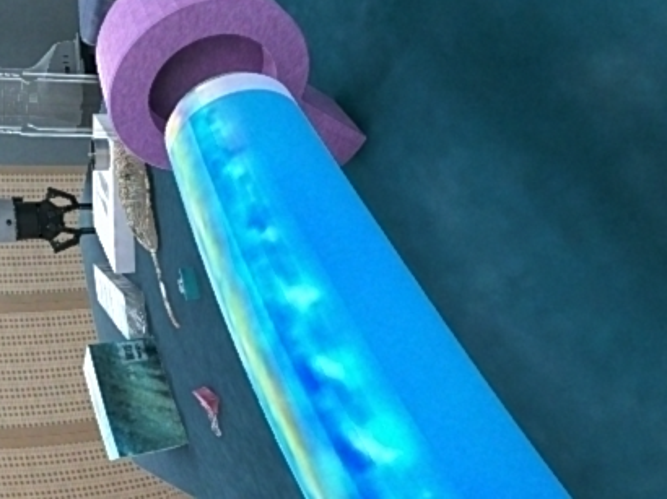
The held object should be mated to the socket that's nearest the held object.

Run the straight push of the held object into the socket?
Not yet. Swing the held object's tail end 3 degrees right, pivoting on its leading end. Then push it straight in.
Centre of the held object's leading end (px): (227,119)
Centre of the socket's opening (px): (215,93)
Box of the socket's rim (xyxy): [148, 33, 277, 145]
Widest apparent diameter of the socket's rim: 135 px
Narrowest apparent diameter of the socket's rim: 103 px
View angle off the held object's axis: 44 degrees
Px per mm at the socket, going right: 2.7
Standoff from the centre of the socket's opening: 14.9 mm
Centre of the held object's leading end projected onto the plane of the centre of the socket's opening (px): (213,94)
